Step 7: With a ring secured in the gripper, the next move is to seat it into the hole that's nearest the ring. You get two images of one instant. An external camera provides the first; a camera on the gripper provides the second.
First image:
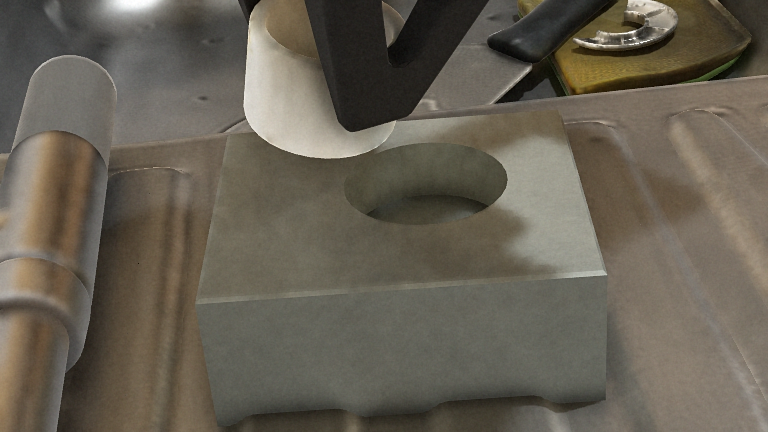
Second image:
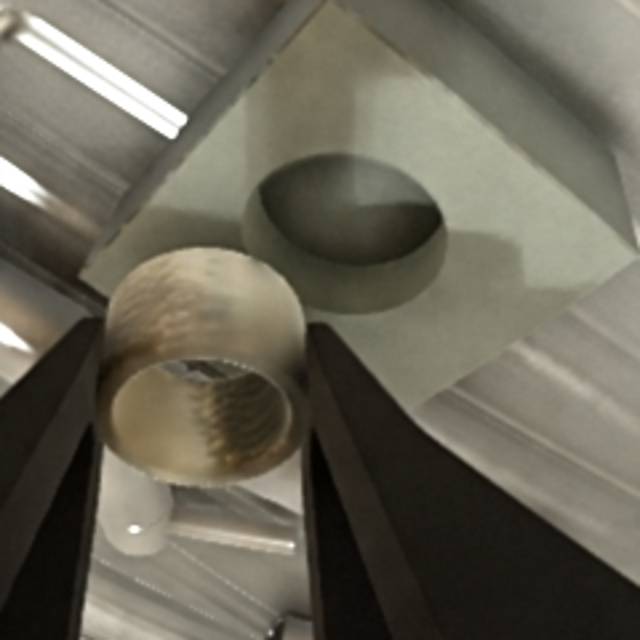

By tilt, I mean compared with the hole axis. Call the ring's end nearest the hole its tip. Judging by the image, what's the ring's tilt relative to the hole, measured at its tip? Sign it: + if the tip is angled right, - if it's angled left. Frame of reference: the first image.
-11°

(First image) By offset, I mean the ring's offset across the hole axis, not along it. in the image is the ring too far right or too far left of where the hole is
too far left

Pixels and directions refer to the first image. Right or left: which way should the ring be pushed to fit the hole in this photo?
It should be pushed to the right.

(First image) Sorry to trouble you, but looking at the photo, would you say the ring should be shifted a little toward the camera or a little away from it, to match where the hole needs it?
toward

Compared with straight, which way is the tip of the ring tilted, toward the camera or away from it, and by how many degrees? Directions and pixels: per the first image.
Away from the camera, 9°
